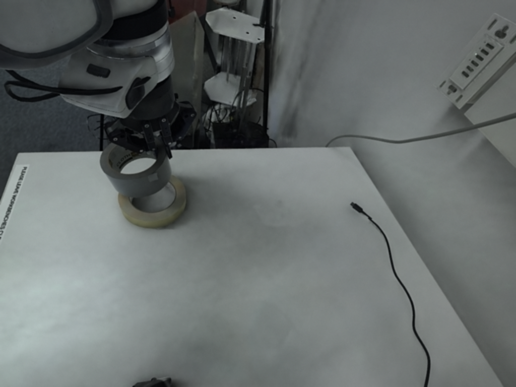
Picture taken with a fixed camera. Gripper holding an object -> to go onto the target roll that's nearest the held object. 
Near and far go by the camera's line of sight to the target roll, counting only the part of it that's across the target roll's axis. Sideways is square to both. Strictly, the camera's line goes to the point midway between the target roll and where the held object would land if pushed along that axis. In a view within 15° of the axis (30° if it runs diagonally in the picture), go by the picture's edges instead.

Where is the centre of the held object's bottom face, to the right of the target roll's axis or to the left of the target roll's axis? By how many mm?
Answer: left, 11.5 mm

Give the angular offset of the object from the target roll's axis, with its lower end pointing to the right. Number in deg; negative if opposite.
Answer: 9

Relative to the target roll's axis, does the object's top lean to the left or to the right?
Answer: left

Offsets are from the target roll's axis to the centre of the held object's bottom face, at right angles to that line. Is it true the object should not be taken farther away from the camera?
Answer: Yes

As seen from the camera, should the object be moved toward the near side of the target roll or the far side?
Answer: near
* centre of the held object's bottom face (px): [142, 174]
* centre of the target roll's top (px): [153, 194]
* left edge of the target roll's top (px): [117, 199]
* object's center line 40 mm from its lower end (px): [135, 159]

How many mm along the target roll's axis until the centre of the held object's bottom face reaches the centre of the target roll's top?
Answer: Can't tell exactly from this far: about 5 to 57 mm. A closer look would settle it.
